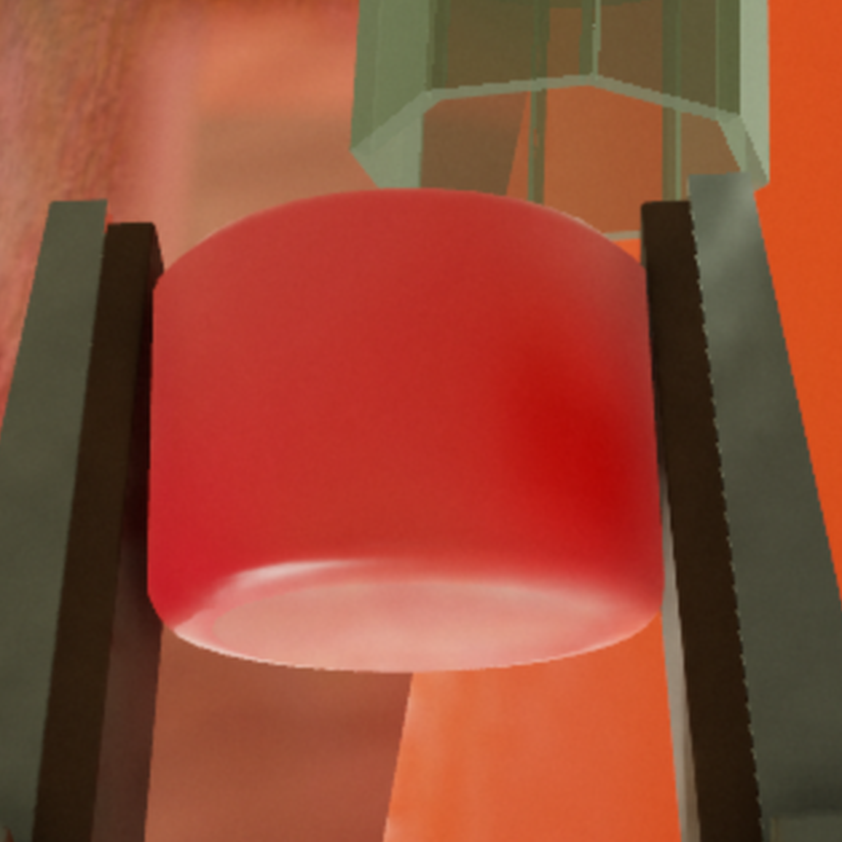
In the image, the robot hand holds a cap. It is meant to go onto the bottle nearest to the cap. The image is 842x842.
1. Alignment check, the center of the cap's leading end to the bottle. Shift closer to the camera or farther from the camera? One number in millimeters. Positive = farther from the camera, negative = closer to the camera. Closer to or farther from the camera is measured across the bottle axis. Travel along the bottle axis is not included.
-4.7

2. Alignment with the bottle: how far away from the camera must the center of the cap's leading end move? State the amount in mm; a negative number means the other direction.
-4.7

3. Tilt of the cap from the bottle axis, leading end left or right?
Left
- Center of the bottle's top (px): [559, 167]
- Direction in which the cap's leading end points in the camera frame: [0.01, -0.93, 0.37]
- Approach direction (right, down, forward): [0.07, -0.93, 0.37]
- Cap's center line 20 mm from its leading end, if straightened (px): [384, 581]
